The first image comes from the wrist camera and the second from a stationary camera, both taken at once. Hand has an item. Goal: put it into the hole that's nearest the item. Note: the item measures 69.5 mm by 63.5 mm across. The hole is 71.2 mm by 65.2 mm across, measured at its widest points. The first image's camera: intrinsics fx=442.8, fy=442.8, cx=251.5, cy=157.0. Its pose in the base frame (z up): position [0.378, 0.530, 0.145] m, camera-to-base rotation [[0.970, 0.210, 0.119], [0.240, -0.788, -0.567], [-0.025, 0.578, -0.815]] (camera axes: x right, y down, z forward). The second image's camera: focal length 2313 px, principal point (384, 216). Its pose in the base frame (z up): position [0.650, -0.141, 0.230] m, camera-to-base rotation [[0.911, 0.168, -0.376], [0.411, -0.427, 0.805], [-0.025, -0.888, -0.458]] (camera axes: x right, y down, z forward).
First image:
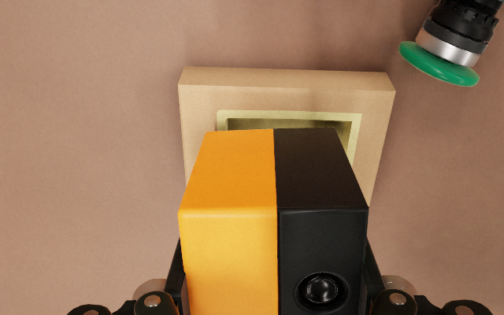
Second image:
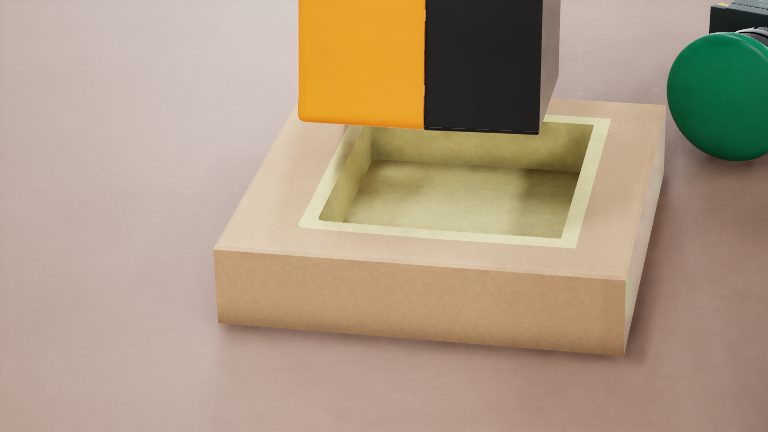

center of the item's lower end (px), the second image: (434, 101)
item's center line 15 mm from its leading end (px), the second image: (434, 48)
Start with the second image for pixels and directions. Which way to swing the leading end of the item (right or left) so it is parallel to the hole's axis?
right
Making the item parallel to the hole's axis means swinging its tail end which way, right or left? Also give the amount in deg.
1.7° left
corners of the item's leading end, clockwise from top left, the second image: (340, 70), (558, 79), (539, 136), (297, 126)
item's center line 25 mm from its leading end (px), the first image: (271, 215)
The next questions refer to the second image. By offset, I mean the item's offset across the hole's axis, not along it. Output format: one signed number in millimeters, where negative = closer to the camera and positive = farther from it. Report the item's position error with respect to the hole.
4.9
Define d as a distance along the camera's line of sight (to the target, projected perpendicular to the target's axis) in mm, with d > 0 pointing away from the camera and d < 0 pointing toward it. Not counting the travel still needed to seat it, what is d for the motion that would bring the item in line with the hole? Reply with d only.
-4.9
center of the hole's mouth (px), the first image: (284, 173)
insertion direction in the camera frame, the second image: [0.03, 0.89, 0.46]
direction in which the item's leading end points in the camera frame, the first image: [0.03, -0.40, 0.91]
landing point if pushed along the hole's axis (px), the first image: (270, 168)
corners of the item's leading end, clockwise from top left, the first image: (205, 129), (334, 126), (329, 244), (214, 245)
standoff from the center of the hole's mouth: 18.9 mm
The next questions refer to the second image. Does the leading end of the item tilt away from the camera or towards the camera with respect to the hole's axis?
towards
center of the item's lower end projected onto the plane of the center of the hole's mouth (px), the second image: (435, 163)
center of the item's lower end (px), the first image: (271, 190)
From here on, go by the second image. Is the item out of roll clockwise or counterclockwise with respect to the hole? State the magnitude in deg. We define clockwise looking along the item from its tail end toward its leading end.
3.4° counterclockwise
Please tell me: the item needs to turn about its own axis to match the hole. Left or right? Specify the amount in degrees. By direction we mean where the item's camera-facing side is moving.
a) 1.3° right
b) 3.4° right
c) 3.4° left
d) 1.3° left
c
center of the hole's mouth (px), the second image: (460, 171)
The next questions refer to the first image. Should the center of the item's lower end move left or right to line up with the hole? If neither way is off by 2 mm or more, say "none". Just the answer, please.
right
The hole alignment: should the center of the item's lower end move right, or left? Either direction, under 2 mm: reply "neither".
right
